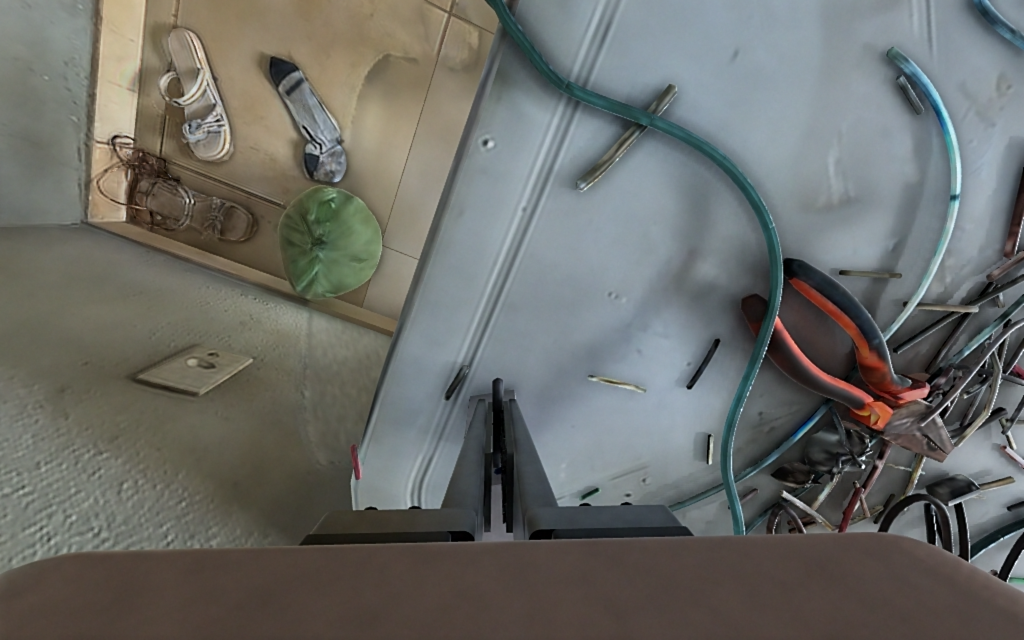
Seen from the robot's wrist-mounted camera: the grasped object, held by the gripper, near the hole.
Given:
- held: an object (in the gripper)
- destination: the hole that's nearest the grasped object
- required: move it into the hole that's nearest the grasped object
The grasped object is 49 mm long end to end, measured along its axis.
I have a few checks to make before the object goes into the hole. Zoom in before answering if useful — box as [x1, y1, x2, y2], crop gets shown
[450, 410, 550, 510]
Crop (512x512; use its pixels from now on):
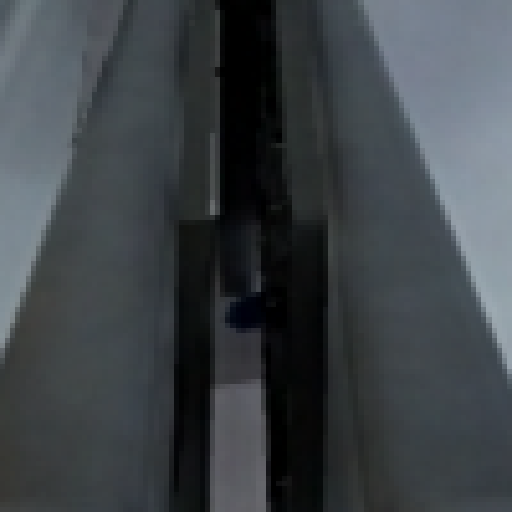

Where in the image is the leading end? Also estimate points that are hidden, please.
[238, 298]

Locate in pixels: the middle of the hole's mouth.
[264, 306]

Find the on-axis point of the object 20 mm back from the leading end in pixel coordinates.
[241, 121]

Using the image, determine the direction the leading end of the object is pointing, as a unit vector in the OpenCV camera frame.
[-0.03, 0.92, 0.40]

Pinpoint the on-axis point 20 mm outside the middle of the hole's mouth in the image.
[230, 113]

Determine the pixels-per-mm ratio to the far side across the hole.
7.7

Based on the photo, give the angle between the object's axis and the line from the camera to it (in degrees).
43

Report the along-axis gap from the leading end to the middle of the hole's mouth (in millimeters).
1

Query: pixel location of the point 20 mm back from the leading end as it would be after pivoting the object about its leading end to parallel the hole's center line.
[202, 104]

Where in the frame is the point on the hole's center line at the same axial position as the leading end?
[262, 296]

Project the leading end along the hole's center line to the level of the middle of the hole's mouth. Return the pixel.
[240, 309]

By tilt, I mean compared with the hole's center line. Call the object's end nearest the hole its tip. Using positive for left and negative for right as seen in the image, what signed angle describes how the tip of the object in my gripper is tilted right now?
8°

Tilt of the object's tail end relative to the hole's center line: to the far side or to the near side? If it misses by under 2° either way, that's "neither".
near side

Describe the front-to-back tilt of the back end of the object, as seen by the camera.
Leaning toward the camera
